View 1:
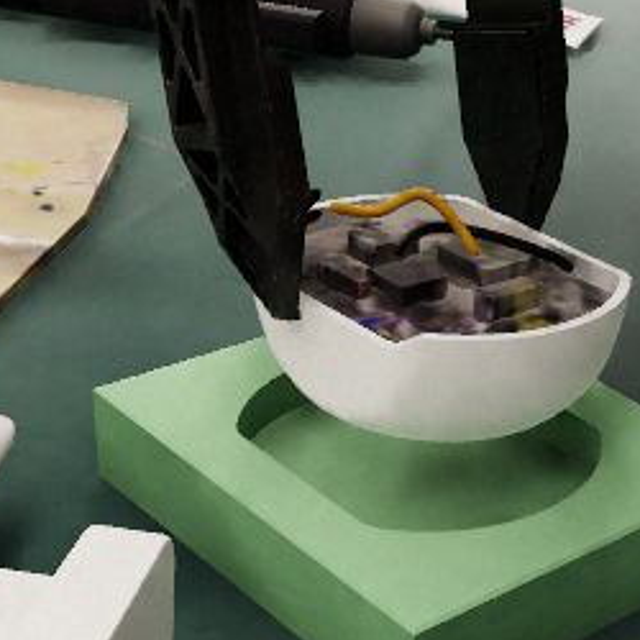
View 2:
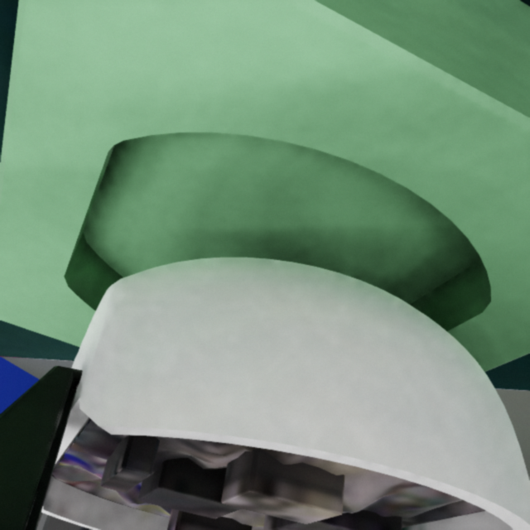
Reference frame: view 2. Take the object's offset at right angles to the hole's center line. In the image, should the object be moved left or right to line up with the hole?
Left

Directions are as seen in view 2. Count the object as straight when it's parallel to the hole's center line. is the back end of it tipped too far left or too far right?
right

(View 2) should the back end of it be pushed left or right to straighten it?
left

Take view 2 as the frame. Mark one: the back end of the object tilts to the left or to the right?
right
